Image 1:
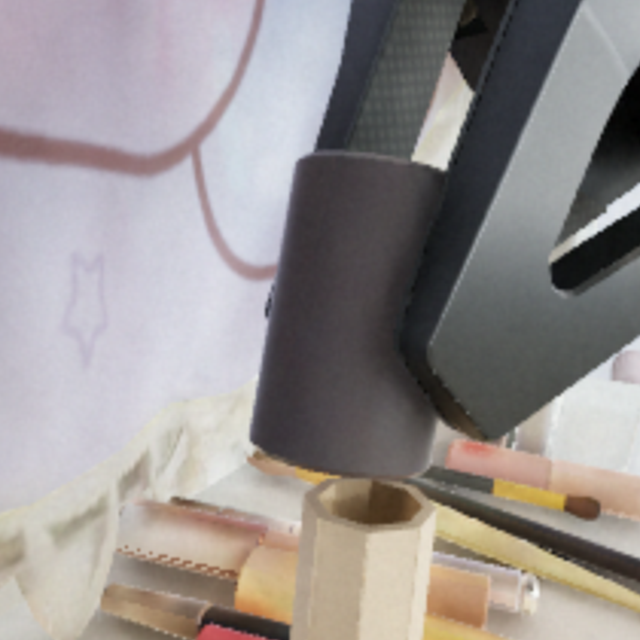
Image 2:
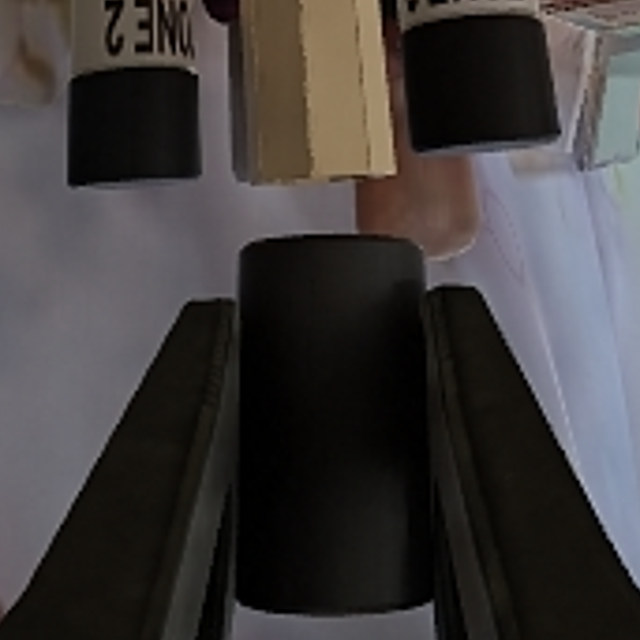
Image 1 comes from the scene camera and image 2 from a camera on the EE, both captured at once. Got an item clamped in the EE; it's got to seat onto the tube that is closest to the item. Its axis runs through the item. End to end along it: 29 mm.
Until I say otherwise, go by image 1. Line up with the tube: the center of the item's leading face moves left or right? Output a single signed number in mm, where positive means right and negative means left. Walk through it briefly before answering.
Leading end at (339, 454), tube at (370, 501)
Gap along the axis ≈ 6.1 mm
Pushed straight on, it lands at (333, 511)
Its miss has a component of 36.0 px left
Scale that way ≈ 9.55 px/mm
Offset = 36.0 / 9.55 = 3.8 mm
So: 3.8
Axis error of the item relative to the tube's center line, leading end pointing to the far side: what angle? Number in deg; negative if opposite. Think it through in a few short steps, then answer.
If it were straight, the item would be seen about 70° from end-on
It's seen about 77° from end-on
Its back end leans 77 - 70 = 7° to the far side, so its leading end points to the near side
So: -7
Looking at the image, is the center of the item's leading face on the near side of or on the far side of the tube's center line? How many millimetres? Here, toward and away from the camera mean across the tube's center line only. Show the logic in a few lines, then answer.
Image 1: leading end at (339, 454), tube at (370, 501)
Image 2: leading end at (331, 245), tube at (323, 180)
Let g be the gap along the axis, d the offset away from image 1's camera, and s the offset to the right in image 1
s ≈ -3.8 mm
In image 1 it looks 4.2 mm out along the axis: 0.92 g + 0.4 d + 0.01 s = 4.2
In image 2 it looks 0.3 mm across the axis (right is positive): -0.78 d + 0.63 s = 0.3
Solving: g = 6.1 mm, d = -3.5 mm
So: 3.5 mm to the near side
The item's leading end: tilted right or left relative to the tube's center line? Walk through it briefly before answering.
Leading end at (339, 454)
20 mm back along its center line: (371, 259)
If it were straight, that would be at (359, 258)
The difference has a component of 11.7 px right
At about 9.98 px/mm, that's 11.7 / 9.98 = 1.2 mm
Its back end leans asin(1.2 / 20) = 3° that way, so its leading end points left
So: left
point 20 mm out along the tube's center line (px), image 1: (390, 317)
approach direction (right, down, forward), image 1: [-0.11, 0.99, 0.10]
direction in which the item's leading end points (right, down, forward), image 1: [-0.16, 0.99, -0.03]
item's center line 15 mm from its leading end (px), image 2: (333, 415)
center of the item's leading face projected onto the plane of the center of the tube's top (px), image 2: (326, 182)
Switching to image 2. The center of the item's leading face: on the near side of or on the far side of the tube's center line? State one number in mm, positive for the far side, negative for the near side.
5.1
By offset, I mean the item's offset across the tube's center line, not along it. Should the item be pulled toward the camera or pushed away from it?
pulled
